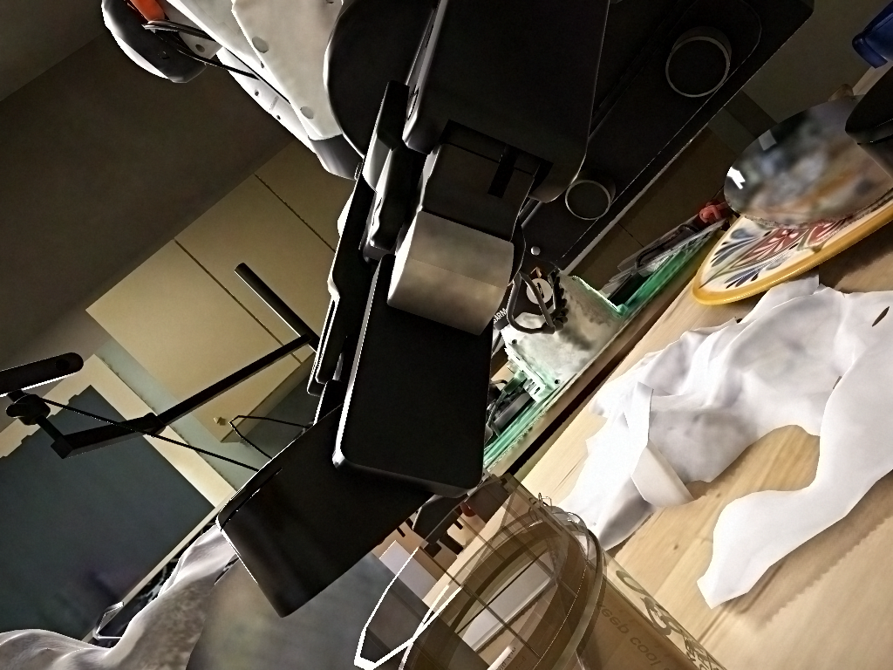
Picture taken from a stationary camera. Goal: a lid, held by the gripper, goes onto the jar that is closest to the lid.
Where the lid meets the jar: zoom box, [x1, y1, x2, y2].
[260, 310, 620, 670]
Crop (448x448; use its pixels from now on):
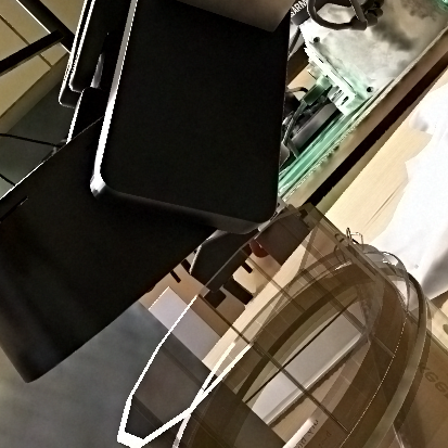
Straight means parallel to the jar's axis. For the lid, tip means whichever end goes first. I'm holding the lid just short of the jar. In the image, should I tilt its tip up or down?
Up
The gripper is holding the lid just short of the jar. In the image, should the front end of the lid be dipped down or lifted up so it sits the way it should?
up
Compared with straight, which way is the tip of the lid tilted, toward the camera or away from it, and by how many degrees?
Toward the camera, 4°
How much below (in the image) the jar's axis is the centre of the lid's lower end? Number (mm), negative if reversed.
-0.1
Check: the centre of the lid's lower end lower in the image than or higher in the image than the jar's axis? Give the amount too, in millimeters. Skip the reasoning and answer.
higher, 0.1 mm
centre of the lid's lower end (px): [166, 258]
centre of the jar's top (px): [219, 311]
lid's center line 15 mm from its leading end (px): [106, 181]
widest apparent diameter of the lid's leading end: 349 px
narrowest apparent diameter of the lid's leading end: 21 px
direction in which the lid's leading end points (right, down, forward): [0.64, 0.76, -0.13]
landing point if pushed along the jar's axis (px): [219, 310]
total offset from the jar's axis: 0.5 mm
